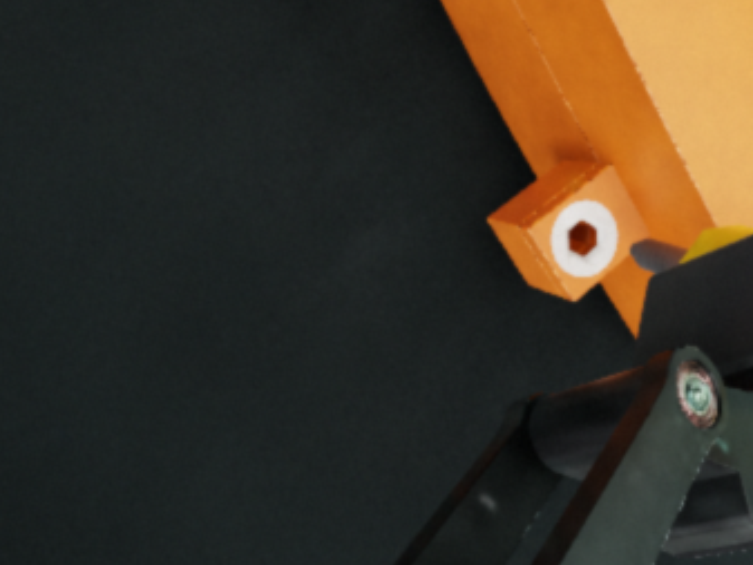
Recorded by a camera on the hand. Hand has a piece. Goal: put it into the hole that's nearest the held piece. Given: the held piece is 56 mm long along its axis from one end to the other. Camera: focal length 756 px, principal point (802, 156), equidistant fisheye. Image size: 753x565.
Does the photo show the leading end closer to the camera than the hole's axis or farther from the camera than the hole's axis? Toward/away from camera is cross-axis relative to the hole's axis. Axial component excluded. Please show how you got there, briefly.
Leading end at (635, 249), hole at (584, 239)
Gap along the axis ≈ 27.7 mm
Pushed straight in, it lands at (555, 231)
Its miss has a component of 30.0 px closer to the camera
Scale that way ≈ 4.51 px/mm
Offset = 30.0 / 4.51 = 6.7 mm
Answer: Closer

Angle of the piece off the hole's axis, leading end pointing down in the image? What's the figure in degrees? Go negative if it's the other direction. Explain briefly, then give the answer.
Leading end at (635, 249)
10 mm back along its center line: (669, 260)
If it were straight, that would be at (671, 257)
The difference has a component of 3.7 px down in the image
At about 6.67 px/mm, that's 3.7 / 6.67 = 0.6 mm
Its tail end leans asin(0.6 / 10) = 3° that way, so its leading end points up in the image
Answer: -3
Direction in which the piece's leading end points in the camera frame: [-0.68, -0.07, 0.73]
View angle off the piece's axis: 32°
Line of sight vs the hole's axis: 30°
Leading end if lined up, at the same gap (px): (667, 257)
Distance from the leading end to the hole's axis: 6.6 mm
